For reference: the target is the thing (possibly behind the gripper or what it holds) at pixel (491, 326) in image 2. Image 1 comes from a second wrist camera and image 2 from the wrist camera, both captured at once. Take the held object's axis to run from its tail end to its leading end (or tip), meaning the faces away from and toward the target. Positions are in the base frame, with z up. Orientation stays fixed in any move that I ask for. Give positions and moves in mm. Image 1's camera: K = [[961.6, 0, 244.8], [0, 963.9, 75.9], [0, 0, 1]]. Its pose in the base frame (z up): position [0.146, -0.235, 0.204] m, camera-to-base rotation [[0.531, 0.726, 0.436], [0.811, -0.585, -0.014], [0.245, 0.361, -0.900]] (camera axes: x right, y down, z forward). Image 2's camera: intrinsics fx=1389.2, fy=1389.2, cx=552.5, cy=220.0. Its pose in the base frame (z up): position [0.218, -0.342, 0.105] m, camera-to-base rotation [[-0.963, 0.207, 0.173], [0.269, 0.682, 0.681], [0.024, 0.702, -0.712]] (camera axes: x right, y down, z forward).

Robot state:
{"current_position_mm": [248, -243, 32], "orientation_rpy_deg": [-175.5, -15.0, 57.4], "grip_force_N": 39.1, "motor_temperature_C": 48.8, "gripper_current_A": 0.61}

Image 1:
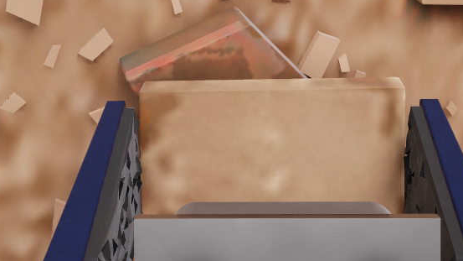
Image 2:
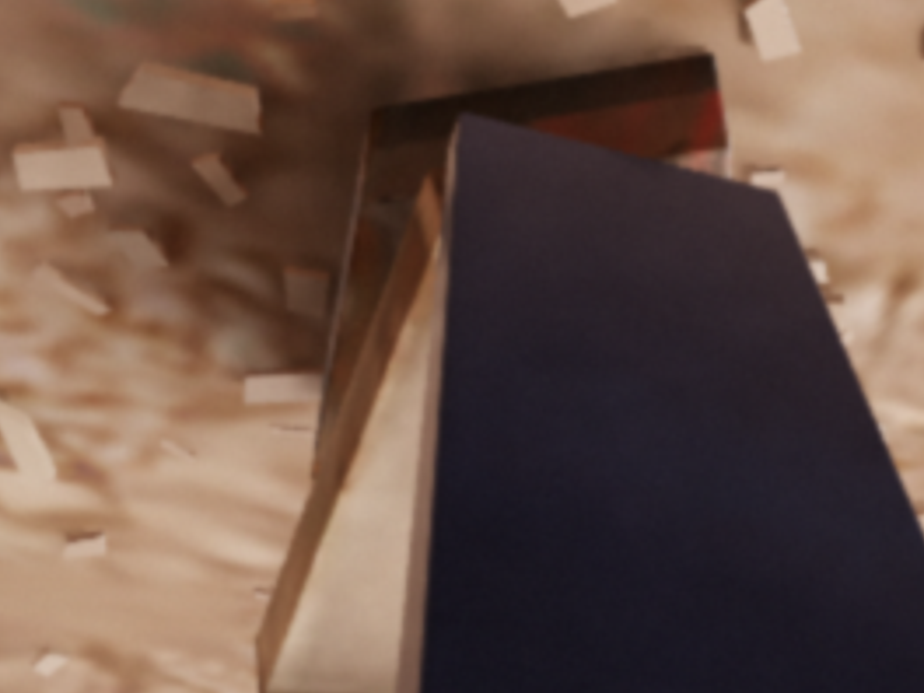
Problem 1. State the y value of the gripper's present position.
-243
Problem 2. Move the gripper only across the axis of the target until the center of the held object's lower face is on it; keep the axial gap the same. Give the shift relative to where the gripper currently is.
[0, 1, 0]
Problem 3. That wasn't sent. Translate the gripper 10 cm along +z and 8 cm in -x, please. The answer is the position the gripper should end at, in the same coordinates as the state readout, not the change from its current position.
[168, -243, 132]
